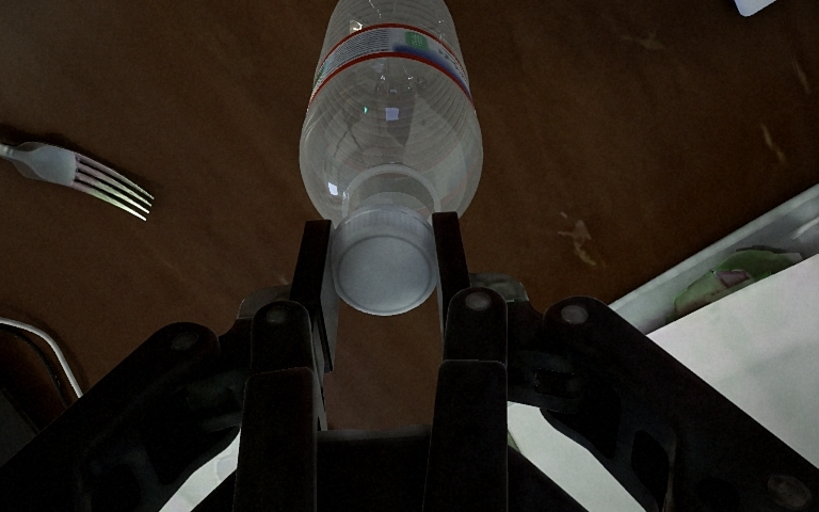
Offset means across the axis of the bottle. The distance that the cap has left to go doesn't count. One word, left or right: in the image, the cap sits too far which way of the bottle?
left

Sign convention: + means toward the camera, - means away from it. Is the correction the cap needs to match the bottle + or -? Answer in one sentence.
The correction is -.
